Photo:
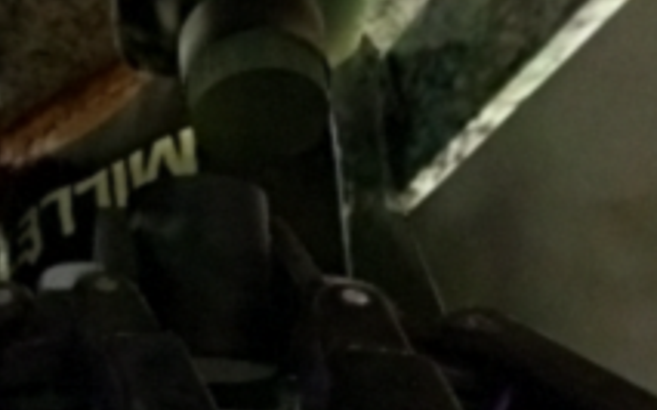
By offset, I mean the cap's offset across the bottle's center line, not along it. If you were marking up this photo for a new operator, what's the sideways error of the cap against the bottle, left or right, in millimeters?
Left, 14.6 mm
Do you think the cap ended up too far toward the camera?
No
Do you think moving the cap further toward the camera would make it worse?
No
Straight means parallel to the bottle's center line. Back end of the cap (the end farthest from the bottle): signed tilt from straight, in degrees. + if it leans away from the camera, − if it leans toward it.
18°
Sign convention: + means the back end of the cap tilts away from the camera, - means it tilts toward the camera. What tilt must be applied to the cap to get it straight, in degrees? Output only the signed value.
-18
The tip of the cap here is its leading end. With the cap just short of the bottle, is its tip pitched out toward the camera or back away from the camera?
Out toward the camera
